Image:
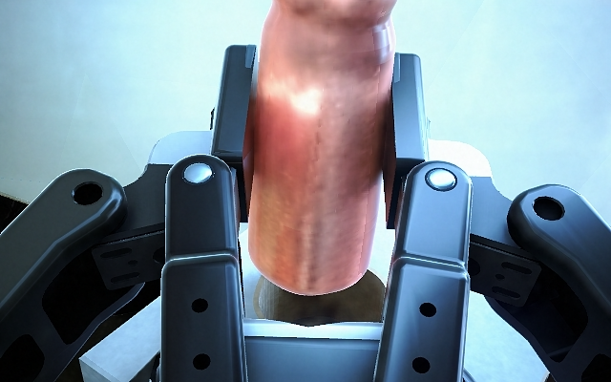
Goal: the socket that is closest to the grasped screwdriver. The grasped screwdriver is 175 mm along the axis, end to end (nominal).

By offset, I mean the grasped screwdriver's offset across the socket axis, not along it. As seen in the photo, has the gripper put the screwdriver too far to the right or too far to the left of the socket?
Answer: It has put it too far to the left.

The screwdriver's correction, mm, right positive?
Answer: 5 mm

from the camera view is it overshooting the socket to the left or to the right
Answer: to the left
